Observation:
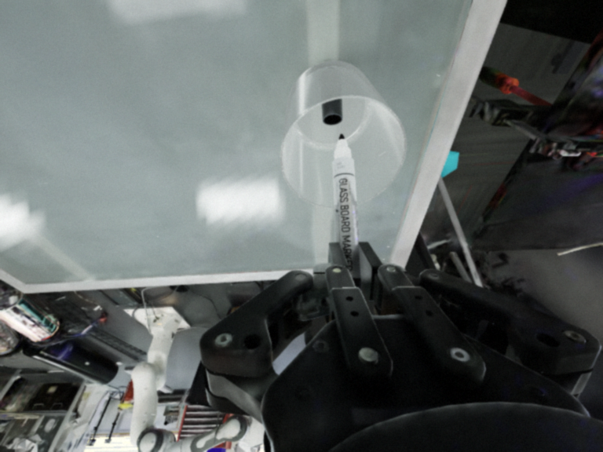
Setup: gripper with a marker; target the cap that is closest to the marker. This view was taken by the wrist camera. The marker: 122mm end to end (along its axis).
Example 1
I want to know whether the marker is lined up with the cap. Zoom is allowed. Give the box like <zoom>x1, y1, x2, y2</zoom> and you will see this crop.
<zoom>300, 90, 400, 190</zoom>
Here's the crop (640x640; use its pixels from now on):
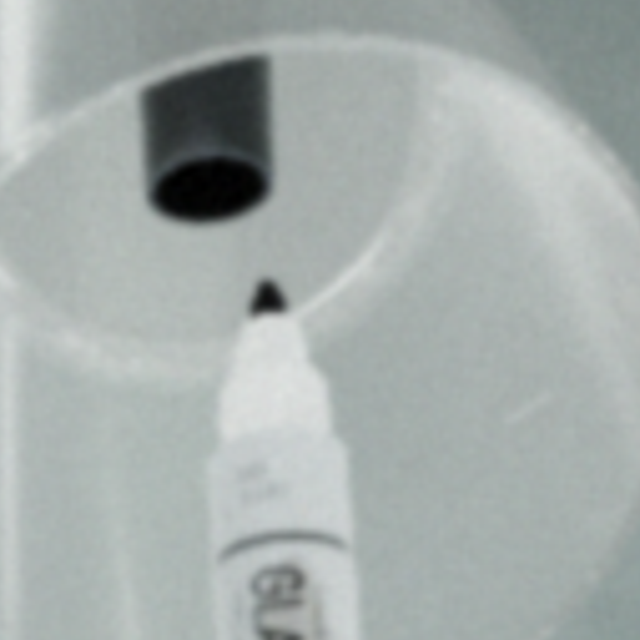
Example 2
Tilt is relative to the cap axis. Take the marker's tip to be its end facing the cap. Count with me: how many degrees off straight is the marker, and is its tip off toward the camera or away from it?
7 degrees, away from the camera.
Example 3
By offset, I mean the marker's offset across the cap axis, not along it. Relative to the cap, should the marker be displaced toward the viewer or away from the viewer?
Toward the viewer
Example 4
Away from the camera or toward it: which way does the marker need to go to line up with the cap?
toward
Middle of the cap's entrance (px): (209, 189)
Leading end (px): (266, 281)
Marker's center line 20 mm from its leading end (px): (275, 430)
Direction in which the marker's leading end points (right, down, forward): [-0.01, -0.96, 0.27]
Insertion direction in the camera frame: [-0.03, -0.99, 0.15]
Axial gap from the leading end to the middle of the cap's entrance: 11 mm
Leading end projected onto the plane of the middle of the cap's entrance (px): (262, 193)
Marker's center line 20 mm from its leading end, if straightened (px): (275, 439)
